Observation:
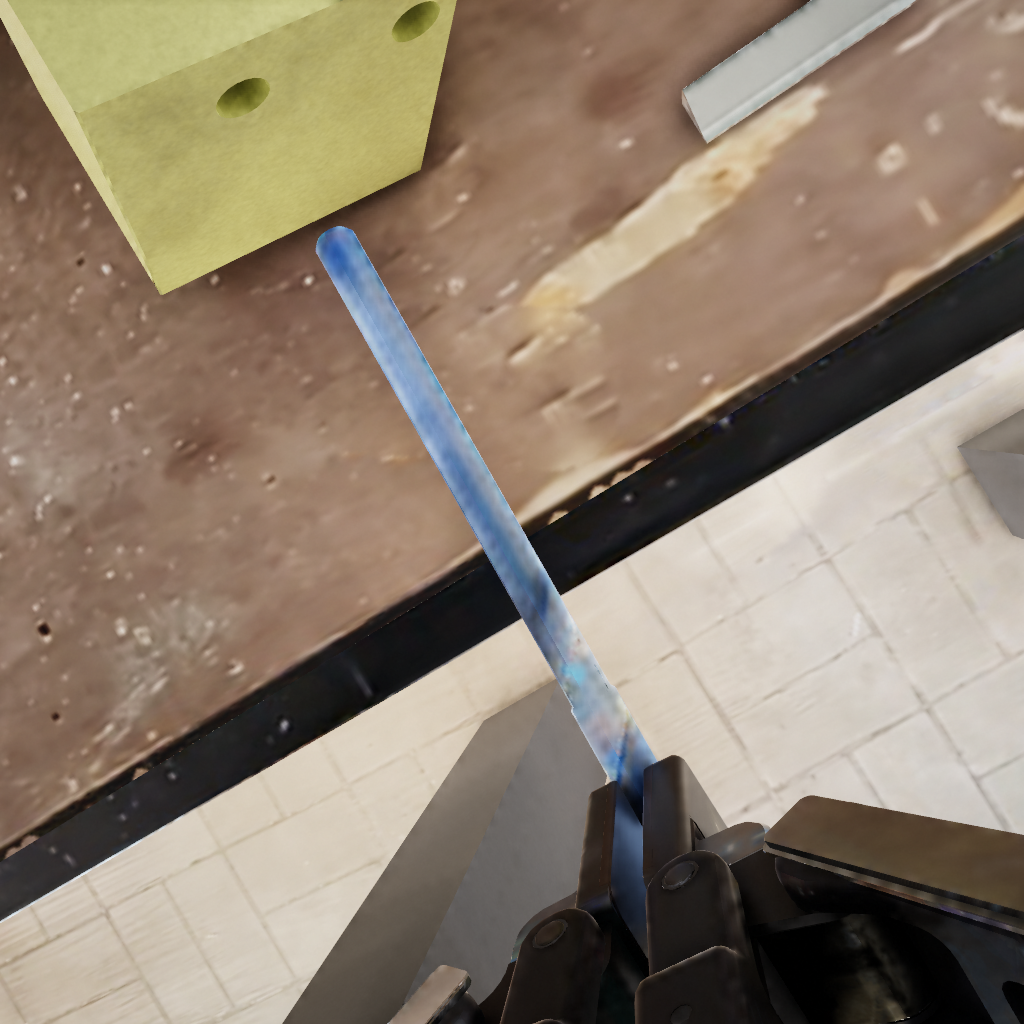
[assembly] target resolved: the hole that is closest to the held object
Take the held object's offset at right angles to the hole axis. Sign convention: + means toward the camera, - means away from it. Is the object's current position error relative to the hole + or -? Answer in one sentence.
The error is +.
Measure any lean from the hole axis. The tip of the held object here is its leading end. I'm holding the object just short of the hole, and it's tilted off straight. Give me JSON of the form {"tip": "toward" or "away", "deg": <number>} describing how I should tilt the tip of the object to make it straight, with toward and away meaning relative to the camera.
{"tip": "toward", "deg": 3}
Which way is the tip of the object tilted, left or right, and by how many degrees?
Right, 2 degrees
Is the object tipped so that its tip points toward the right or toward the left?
Its tip points toward the right.
